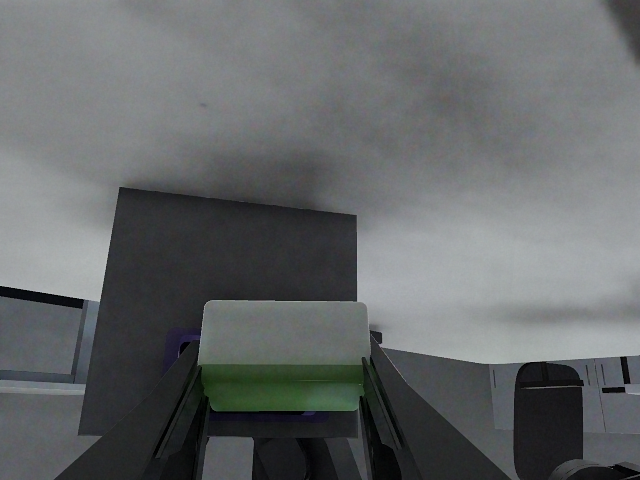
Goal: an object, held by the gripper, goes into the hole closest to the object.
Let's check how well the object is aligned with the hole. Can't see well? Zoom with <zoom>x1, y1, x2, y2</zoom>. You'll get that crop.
<zoom>130, 170, 440, 480</zoom>
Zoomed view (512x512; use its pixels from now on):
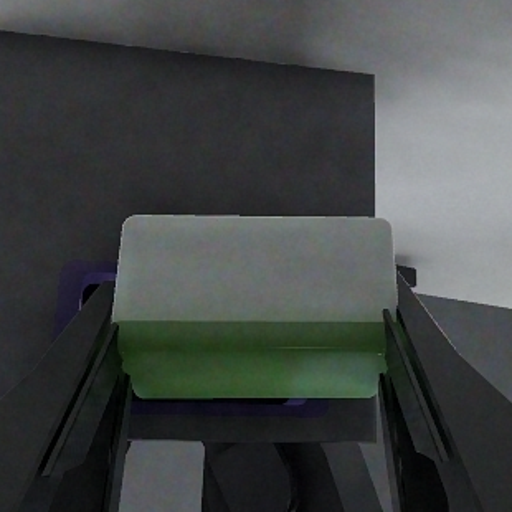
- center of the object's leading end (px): (257, 339)
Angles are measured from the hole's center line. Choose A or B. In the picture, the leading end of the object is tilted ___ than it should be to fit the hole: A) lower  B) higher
A
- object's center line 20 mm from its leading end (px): (257, 309)
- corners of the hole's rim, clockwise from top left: (83, 271), (310, 284), (308, 405), (68, 400)
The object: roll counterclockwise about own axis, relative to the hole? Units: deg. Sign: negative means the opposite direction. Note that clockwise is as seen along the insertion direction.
0
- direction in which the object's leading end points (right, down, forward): [-0.06, 0.54, 0.84]
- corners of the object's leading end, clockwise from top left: (145, 283), (370, 284), (376, 399), (134, 399)
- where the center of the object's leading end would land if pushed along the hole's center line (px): (250, 342)
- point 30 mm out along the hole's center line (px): (215, 328)
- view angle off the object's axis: 17°
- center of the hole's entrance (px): (196, 339)
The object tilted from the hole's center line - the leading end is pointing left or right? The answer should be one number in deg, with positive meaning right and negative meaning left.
+11
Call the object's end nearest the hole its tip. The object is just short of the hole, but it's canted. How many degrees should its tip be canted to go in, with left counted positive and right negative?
+11°
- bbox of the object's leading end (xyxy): [134, 283, 376, 399]
